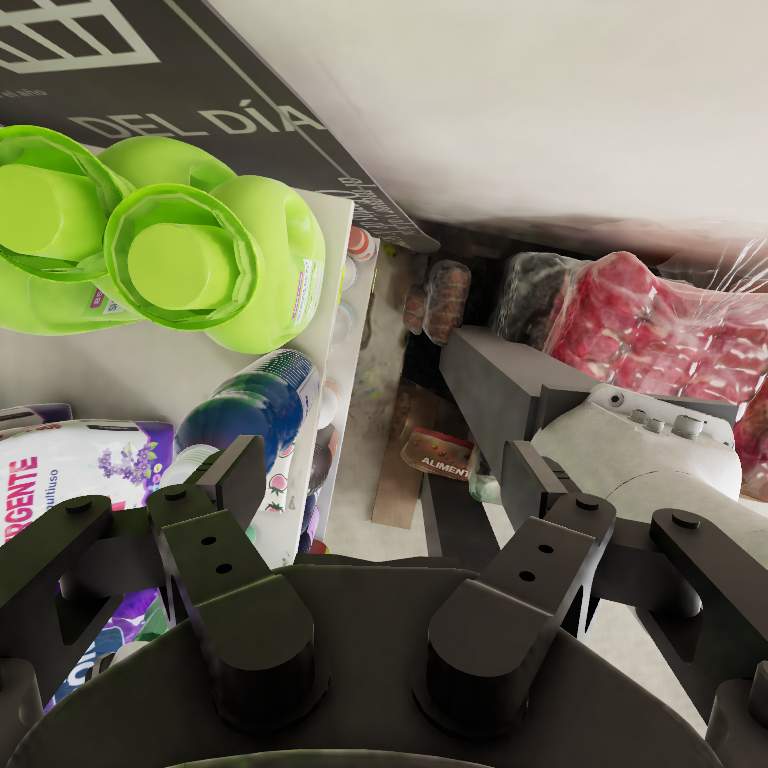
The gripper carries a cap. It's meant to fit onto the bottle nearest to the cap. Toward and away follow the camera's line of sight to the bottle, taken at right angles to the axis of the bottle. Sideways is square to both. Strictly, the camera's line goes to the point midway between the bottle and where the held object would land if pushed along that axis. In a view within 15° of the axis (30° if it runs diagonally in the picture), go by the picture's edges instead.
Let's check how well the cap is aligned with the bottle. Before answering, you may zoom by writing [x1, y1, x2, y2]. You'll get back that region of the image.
[100, 600, 210, 710]
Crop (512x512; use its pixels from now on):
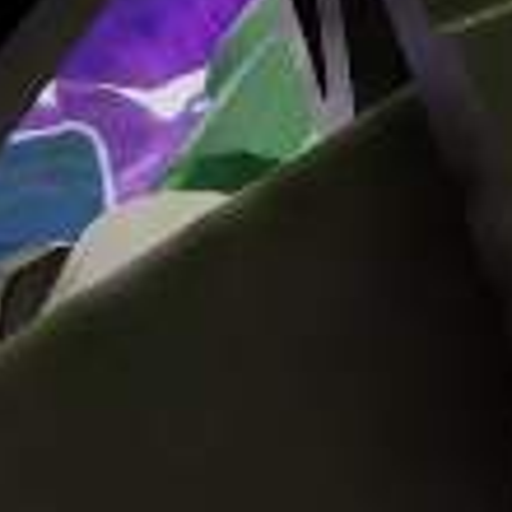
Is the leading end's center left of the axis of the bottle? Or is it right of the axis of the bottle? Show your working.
Leading end at x=206, y=265, bottle at x=245, y=232
Gap along the axis ≈ 7.9 mm
Pushed straight on, it lands at x=229, y=230
Its miss has a component of 14.8 px left
Scale that way ≈ 5.58 px/mm
Offset = 14.8 / 5.58 = 2.7 mm
So: left
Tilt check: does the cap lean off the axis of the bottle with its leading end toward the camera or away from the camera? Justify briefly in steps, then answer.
Leading end at x=206, y=265
10 mm back along its center line: x=182, y=321
If it were straight, that would be at x=176, y=311
The difference has a component of 7.4 px away from the camera
At about 4.77 px/mm, that's 7.4 / 4.77 = 1.6 mm
Its tail end leans asin(1.6 / 10) = 9° that way, so its leading end points toward the camera
So: toward
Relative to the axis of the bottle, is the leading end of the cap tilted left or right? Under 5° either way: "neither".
left
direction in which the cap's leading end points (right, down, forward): [-0.04, -0.44, 0.90]
